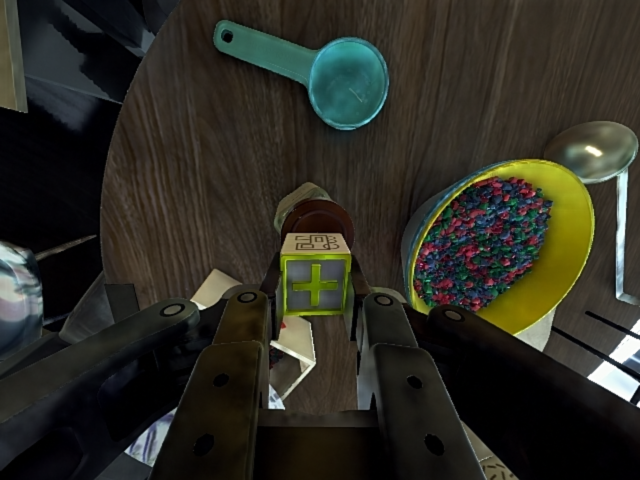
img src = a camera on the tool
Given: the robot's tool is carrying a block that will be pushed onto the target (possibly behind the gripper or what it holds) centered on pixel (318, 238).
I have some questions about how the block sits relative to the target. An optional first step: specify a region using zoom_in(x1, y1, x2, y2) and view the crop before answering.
zoom_in(230, 140, 430, 340)
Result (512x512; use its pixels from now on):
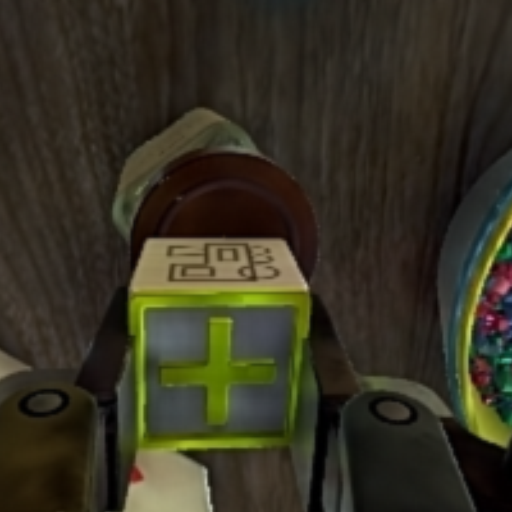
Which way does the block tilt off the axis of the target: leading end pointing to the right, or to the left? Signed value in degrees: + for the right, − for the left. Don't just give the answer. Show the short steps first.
Leading end at [214, 303]
30 mm back along its center line: [217, 375]
If it were straight, that would be at [235, 373]
The difference has a component of 17.6 px to the left
At about 6.16 px/mm, that's 17.6 / 6.16 = 2.9 mm
Its back end leans asin(2.9 / 30) = 6° that way, so its leading end points to the right
=> 6
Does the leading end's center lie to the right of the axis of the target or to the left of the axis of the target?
left
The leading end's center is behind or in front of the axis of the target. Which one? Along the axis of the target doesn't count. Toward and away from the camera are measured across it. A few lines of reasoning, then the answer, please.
Leading end at [214, 303], target at [226, 252]
Gap along the axis ≈ 10.5 mm
Pushed straight on, it lands at [209, 286]
Its miss has a component of 26.2 px away from the viewer
Scale that way ≈ 4.09 px/mm
Offset = 26.2 / 4.09 = 6.4 mm
=> behind
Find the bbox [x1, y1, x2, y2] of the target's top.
[129, 153, 320, 340]
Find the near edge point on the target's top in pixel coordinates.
[194, 158]
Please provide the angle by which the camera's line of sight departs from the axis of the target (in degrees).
19 degrees
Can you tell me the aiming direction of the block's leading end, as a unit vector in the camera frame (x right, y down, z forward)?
[-0.04, -0.31, 0.95]
